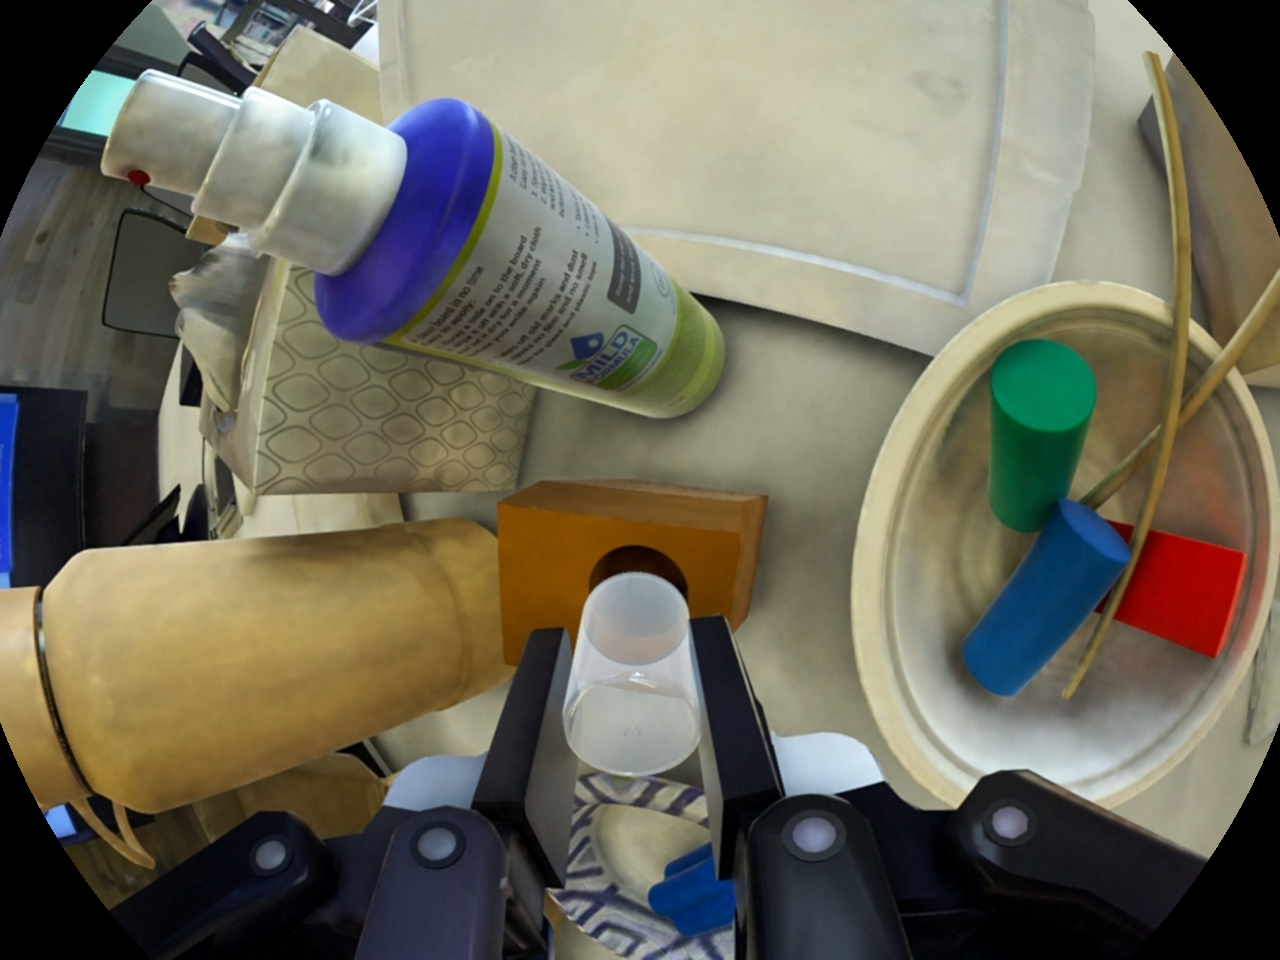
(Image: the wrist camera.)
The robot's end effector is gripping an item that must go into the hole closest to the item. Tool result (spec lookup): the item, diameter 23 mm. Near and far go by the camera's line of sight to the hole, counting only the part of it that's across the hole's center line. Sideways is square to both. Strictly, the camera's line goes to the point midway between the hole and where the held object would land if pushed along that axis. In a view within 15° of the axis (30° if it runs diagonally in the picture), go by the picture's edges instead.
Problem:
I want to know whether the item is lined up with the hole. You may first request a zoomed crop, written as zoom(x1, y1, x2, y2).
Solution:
zoom(480, 460, 750, 730)
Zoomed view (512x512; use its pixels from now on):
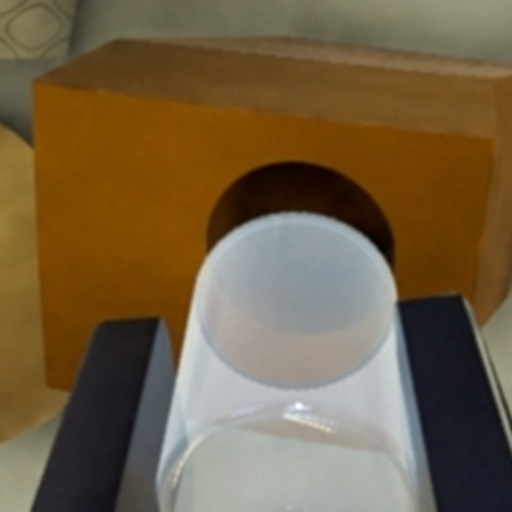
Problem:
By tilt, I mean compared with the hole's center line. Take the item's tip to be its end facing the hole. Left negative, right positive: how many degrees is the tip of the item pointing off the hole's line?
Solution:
-10°
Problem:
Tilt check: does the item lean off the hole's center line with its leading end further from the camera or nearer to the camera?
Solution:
Further
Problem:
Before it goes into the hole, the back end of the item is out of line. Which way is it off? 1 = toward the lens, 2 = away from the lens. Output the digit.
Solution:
1
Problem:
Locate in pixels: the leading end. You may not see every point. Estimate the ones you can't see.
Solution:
(295, 305)
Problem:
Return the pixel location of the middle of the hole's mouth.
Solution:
(298, 252)
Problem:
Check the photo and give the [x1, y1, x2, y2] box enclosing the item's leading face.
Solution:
[194, 212, 396, 389]
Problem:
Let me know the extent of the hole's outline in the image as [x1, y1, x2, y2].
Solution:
[206, 161, 395, 335]
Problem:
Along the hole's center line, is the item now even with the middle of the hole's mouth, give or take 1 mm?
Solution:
No
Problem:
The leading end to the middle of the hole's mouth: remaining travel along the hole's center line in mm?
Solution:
13.6 mm
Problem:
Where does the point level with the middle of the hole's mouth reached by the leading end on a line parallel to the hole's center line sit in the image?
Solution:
(317, 256)
